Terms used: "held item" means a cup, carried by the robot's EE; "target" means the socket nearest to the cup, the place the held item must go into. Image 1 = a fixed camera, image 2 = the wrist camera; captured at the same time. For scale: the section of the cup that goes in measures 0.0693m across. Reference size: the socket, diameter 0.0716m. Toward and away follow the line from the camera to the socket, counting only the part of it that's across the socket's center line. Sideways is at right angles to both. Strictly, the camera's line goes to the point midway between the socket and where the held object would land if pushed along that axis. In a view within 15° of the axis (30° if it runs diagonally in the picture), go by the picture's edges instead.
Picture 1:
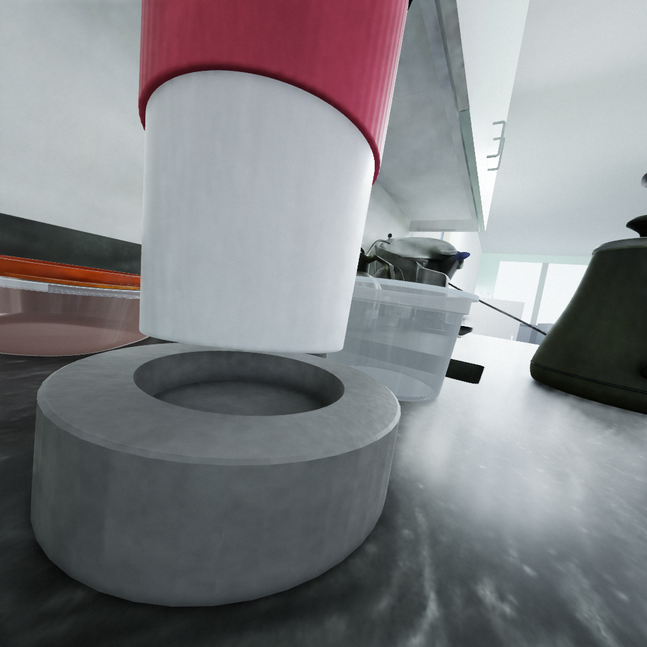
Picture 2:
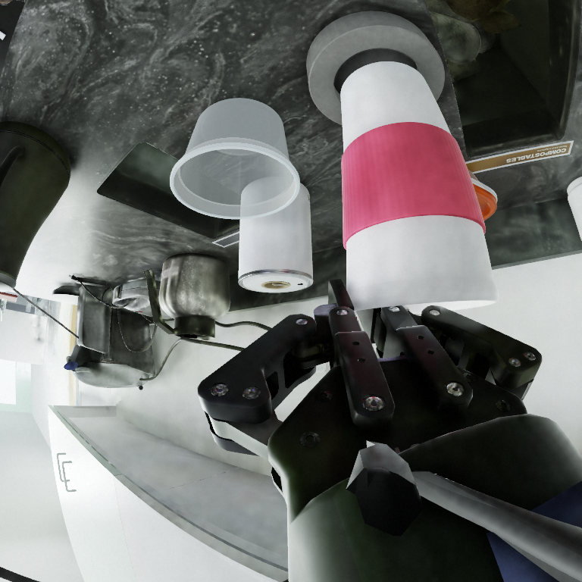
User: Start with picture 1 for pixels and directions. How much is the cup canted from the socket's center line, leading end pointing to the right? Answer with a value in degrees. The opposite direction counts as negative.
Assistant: 1
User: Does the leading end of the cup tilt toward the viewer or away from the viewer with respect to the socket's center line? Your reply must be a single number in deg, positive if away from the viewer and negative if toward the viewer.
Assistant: -6
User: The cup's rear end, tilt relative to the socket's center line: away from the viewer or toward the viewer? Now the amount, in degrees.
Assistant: away, 6°
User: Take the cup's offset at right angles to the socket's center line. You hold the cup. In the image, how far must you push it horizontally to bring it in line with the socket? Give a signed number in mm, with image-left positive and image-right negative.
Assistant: -1.3 mm
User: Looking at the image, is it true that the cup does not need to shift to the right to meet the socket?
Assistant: No
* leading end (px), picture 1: (249, 339)
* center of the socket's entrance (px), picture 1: (249, 373)
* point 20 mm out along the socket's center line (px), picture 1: (255, 320)
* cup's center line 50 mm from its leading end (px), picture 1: (264, 202)
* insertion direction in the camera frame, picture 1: [-0.15, 0.99, 0.09]
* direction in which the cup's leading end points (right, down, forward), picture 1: [-0.11, 0.99, 0.00]
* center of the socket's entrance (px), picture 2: (378, 85)
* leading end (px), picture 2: (384, 93)
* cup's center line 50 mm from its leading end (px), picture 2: (397, 143)
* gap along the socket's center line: 12.9 mm
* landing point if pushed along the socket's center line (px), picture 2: (380, 84)
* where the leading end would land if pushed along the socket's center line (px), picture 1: (245, 374)
